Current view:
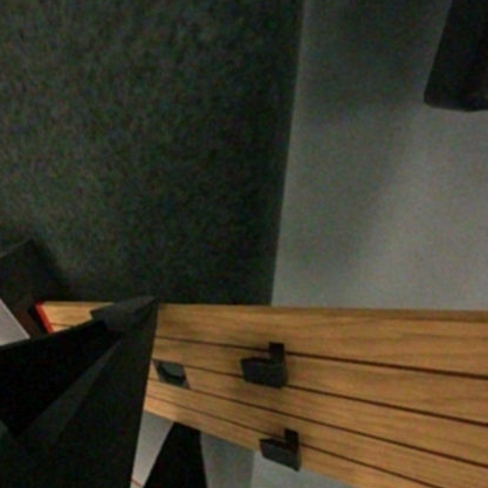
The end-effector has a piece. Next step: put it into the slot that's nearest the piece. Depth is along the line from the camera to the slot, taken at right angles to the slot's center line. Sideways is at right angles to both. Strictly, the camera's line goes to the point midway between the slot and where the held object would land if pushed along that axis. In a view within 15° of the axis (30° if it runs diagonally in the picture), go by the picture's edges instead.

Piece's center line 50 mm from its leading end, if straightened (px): (111, 358)
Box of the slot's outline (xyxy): [26, 303, 83, 381]
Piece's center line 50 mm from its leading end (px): (112, 356)
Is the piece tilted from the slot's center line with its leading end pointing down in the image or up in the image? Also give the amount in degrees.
Down, 1 deg
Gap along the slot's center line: 4.0 mm
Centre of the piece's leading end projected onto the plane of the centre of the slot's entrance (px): (56, 344)
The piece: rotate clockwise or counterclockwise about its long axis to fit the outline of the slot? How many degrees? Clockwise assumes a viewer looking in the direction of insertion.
Counterclockwise, 8 deg
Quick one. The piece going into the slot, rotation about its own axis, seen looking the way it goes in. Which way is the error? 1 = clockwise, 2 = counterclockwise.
1
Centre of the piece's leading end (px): (59, 345)
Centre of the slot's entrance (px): (58, 345)
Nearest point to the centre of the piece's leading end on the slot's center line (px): (61, 346)
